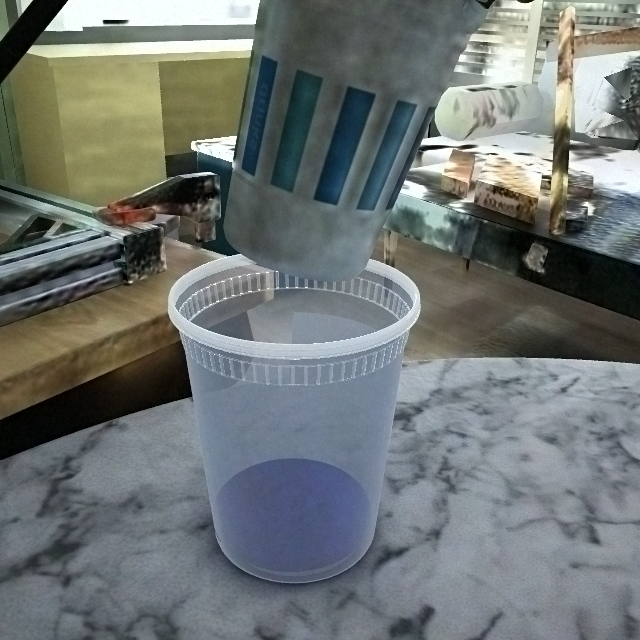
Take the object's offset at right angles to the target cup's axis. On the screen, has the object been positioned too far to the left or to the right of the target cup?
It has been positioned too far to the left.
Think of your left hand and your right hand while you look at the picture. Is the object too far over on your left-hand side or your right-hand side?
It's too far over on the left-hand side.
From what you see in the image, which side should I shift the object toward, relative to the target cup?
The right
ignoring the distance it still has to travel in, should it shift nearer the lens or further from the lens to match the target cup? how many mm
nearer the lens, 5.9 mm
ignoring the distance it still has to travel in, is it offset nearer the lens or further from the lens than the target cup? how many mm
further from the lens, 5.9 mm
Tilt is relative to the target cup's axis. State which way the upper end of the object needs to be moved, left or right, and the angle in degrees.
Left, 16 degrees
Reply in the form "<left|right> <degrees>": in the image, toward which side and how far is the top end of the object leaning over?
right 16
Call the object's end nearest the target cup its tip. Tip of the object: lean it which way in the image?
Right
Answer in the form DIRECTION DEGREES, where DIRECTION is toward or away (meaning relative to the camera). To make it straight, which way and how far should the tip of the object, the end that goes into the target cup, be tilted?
away 2
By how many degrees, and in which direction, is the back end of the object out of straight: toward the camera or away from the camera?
2°, away from the camera
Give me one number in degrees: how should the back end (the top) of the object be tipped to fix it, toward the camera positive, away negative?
+2°
